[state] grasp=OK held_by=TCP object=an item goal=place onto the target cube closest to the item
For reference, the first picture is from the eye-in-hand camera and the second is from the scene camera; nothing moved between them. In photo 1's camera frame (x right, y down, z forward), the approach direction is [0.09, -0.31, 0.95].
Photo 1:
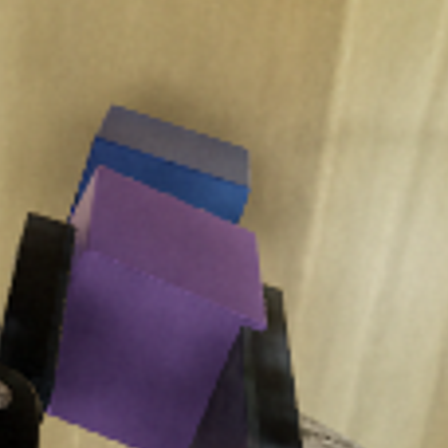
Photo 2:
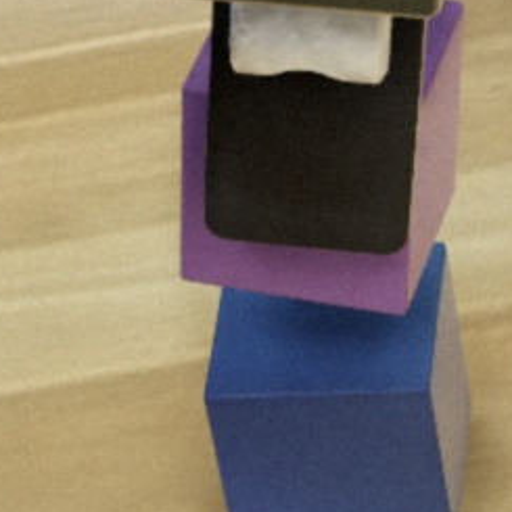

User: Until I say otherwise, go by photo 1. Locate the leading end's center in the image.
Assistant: (141, 267)
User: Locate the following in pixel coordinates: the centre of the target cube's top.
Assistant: (147, 237)
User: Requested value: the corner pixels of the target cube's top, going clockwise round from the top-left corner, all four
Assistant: (93, 134), (253, 188), (198, 334), (45, 283)
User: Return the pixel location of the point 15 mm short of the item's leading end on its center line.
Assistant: (137, 321)
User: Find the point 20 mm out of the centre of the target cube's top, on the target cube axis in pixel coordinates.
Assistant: (136, 280)
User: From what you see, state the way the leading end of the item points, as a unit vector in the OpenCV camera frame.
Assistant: [0.04, -0.48, 0.88]
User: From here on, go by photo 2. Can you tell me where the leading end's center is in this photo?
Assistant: (319, 236)
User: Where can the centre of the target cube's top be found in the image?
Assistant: (325, 317)
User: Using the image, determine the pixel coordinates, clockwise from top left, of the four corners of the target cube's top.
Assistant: (226, 248), (447, 238), (429, 388), (200, 398)
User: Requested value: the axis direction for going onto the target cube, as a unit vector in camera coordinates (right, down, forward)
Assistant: [0.15, 0.76, 0.64]
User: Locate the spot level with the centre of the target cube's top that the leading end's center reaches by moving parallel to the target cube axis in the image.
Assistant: (333, 315)
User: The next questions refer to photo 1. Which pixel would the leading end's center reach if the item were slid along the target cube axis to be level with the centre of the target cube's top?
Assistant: (146, 242)
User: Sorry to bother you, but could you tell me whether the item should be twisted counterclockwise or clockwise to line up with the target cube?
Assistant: Counterclockwise
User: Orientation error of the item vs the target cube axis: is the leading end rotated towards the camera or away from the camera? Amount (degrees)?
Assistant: 9 degrees towards
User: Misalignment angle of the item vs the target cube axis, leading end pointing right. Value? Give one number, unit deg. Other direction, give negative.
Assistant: -5
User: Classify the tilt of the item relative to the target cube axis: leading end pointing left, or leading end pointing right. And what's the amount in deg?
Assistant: 5 degrees left
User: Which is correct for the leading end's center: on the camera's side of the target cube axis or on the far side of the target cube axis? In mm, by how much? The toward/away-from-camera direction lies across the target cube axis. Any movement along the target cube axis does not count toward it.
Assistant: 1 mm to the far side
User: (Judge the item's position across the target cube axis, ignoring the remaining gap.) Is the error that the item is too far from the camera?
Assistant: Yes
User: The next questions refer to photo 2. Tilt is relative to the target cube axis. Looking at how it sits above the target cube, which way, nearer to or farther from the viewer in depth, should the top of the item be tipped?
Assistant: Toward the viewer
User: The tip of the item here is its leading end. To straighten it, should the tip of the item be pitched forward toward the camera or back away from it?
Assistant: The tip should be pitched back away from the camera.
